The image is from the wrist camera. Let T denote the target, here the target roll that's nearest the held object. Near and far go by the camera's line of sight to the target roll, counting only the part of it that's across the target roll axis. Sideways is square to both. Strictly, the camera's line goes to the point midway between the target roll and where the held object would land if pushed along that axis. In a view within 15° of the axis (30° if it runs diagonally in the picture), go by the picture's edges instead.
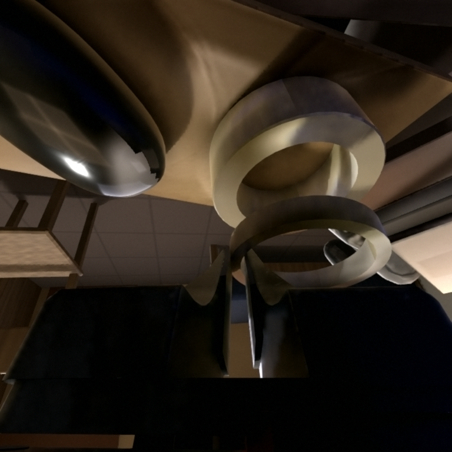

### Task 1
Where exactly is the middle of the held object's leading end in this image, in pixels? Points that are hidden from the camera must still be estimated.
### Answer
x=300, y=245
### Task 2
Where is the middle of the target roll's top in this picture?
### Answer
x=294, y=192
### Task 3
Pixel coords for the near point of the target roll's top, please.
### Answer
x=274, y=124
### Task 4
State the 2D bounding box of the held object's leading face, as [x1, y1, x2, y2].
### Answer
[230, 195, 381, 276]
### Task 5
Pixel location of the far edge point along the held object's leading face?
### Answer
x=310, y=275
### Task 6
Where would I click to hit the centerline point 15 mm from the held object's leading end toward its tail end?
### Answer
x=304, y=266
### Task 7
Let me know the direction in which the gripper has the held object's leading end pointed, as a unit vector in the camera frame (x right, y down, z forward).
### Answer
[0.04, -0.79, 0.61]
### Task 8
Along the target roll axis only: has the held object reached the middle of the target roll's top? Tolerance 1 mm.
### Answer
No
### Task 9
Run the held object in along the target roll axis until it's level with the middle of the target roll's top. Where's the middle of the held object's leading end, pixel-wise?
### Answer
x=287, y=206
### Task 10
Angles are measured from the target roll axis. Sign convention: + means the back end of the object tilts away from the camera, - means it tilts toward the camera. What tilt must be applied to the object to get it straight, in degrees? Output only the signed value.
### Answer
+6
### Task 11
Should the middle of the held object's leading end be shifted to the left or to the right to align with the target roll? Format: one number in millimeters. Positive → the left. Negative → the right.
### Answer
-7.2
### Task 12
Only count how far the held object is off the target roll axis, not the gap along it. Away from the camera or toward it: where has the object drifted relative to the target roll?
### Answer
Away from it
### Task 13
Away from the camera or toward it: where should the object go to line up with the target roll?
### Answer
Toward it
